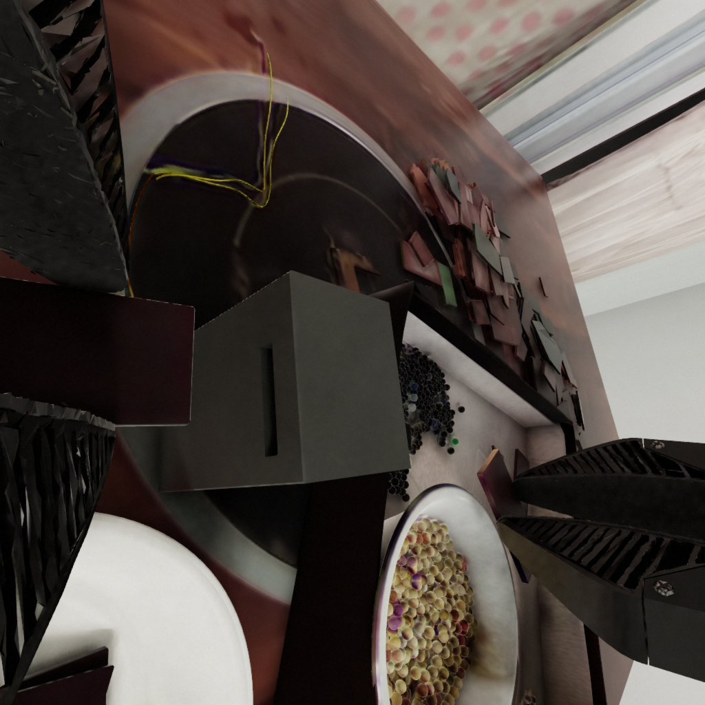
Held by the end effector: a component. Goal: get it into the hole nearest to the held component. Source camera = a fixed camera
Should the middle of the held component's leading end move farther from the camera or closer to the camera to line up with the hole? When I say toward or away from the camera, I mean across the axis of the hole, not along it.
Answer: farther

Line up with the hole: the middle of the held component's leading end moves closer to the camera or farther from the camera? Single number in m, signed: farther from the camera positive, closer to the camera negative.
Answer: 0.0015

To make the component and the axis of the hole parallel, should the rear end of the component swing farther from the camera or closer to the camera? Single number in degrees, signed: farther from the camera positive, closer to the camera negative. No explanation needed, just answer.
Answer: -8

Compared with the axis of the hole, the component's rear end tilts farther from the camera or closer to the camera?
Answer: farther

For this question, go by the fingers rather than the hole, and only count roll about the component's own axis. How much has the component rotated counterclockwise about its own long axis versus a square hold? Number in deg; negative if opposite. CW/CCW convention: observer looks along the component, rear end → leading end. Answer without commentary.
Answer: -2

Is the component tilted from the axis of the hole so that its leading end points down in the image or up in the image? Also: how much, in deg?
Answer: 1 degree up

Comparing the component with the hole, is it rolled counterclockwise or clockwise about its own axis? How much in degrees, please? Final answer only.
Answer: 3 degrees clockwise

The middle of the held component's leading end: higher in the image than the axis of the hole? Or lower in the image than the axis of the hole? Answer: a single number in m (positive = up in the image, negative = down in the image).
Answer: 0.0065

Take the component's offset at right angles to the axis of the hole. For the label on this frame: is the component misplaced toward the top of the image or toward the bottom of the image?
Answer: Top

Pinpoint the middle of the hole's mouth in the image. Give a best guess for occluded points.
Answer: x=268, y=398

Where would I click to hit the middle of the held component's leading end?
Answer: x=191, y=364

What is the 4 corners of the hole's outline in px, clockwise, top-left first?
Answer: x=260, y=347, x=272, y=341, x=277, y=455, x=265, y=456

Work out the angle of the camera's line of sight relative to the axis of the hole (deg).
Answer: 56

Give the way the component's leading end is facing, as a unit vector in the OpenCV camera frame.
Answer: [0.78, 0.10, 0.61]

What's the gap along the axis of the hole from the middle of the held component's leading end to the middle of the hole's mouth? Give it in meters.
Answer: 0.0215 m

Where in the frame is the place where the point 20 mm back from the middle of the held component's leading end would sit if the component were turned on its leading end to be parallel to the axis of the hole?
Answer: x=83, y=353

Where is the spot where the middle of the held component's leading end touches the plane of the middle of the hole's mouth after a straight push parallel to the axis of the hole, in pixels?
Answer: x=274, y=373
